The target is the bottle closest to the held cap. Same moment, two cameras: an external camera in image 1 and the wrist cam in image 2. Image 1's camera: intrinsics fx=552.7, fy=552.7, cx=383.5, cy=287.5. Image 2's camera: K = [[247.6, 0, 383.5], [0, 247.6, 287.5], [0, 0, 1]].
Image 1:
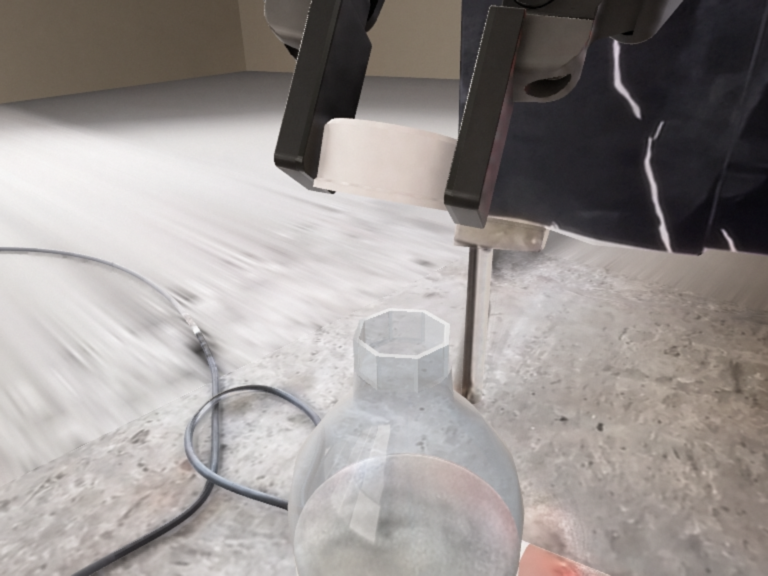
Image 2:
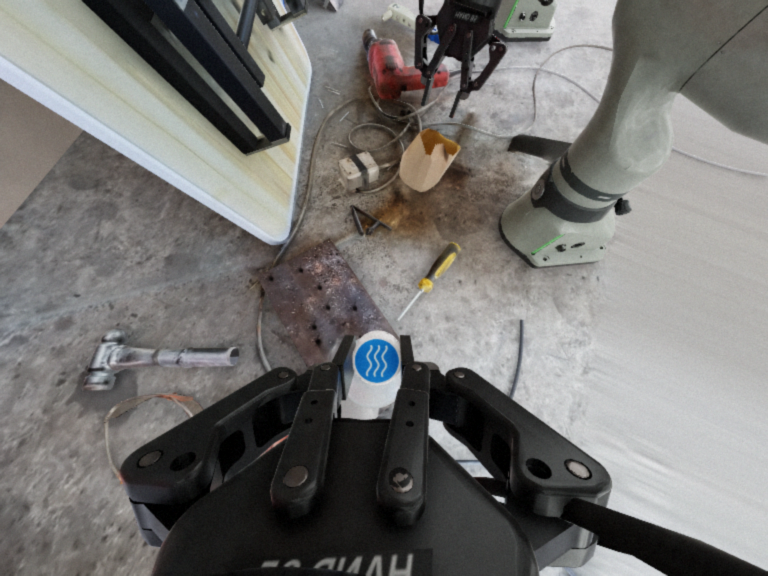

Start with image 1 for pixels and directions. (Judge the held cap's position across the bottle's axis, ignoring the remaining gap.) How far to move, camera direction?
8.5 mm away from the camera.

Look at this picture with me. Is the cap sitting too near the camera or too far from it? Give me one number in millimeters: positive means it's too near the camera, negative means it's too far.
+8.5 mm

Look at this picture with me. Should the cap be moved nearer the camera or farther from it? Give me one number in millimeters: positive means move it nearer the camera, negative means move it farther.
-8.5 mm

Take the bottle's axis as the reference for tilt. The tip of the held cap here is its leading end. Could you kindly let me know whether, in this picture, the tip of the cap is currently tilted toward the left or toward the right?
The tip is tilted toward the left.

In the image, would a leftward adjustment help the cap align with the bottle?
No

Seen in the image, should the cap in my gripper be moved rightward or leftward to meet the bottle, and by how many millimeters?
Rightward, 3.3 mm

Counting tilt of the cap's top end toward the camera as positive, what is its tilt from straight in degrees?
-17°
